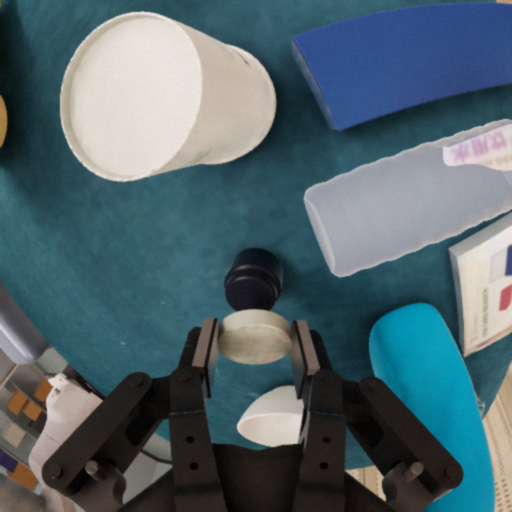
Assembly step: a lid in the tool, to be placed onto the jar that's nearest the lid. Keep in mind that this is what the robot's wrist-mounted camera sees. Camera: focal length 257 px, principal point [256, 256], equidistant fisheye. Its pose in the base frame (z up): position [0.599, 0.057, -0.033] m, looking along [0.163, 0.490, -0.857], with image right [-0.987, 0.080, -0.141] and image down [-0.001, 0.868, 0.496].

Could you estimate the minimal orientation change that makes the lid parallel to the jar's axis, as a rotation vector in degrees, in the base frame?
[8, 8, 0]
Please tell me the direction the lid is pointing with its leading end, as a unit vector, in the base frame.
[0.13, -0.14, -0.98]
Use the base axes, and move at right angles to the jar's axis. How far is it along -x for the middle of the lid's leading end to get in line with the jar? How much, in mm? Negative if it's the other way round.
-8
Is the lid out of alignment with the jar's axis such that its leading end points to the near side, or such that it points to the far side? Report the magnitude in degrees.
Near side, 6°
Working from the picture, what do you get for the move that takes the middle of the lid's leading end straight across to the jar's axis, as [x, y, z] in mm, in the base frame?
[8.1, 2.5, 0.0]
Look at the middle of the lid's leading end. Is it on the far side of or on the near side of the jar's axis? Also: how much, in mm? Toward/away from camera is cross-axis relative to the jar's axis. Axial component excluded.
Near side, 4 mm
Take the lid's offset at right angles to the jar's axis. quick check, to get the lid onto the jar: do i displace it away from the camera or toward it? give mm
away from the camera, 4 mm
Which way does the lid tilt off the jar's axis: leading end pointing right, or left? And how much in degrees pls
Left, 10°
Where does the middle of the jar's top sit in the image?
[249, 298]
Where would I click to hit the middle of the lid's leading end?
[254, 331]
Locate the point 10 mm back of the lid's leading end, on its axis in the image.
[254, 347]
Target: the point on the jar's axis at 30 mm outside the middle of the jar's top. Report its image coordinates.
[241, 330]
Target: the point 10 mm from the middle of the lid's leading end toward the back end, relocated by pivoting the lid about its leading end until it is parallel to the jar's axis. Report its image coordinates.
[251, 345]
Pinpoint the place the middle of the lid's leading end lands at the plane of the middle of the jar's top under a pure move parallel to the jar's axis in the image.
[261, 295]
